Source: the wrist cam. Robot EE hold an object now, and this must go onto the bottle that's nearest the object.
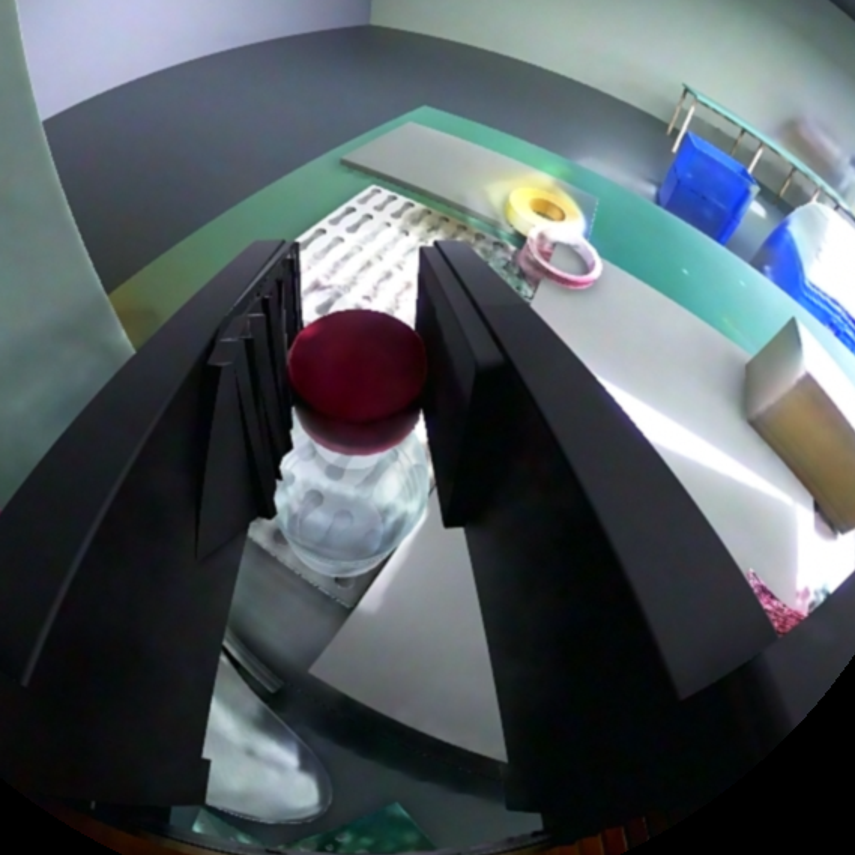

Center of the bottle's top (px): [352, 430]
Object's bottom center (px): [358, 399]
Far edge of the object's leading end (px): [364, 350]
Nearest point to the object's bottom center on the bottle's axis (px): [358, 376]
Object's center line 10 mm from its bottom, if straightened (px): [361, 372]
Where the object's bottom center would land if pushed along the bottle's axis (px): [352, 449]

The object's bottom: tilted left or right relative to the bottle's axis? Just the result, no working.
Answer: Right

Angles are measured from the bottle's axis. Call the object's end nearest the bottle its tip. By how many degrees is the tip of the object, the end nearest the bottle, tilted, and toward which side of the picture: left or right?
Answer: 4° to the right

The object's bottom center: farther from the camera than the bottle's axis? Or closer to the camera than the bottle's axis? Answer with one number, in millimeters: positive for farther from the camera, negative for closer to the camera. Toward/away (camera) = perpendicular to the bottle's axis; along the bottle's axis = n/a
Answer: -5.5
